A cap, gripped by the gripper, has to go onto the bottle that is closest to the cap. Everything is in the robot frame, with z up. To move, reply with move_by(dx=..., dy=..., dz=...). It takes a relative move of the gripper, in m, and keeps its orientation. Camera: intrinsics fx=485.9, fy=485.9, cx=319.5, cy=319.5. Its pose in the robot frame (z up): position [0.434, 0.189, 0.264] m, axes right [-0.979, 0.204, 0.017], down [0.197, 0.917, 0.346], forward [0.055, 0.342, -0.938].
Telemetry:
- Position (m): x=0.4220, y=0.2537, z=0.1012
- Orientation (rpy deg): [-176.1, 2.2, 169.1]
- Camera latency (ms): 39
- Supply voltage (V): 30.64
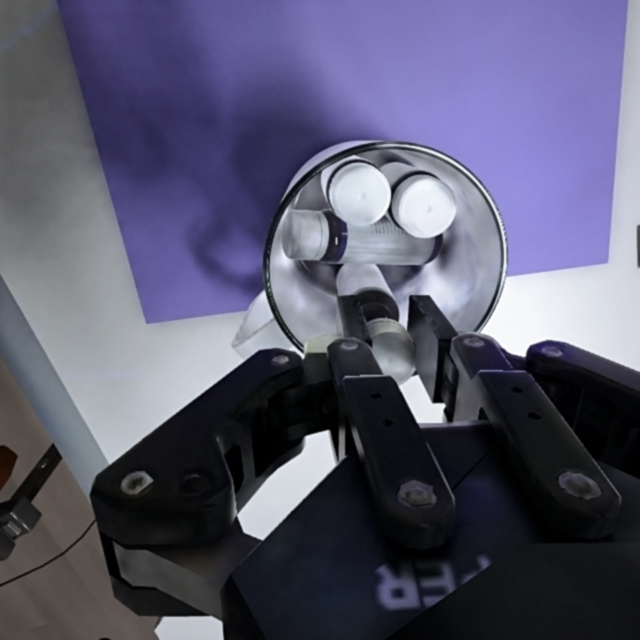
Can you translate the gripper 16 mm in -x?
move_by(dx=-0.0160, dy=0.0000, dz=0.0000)
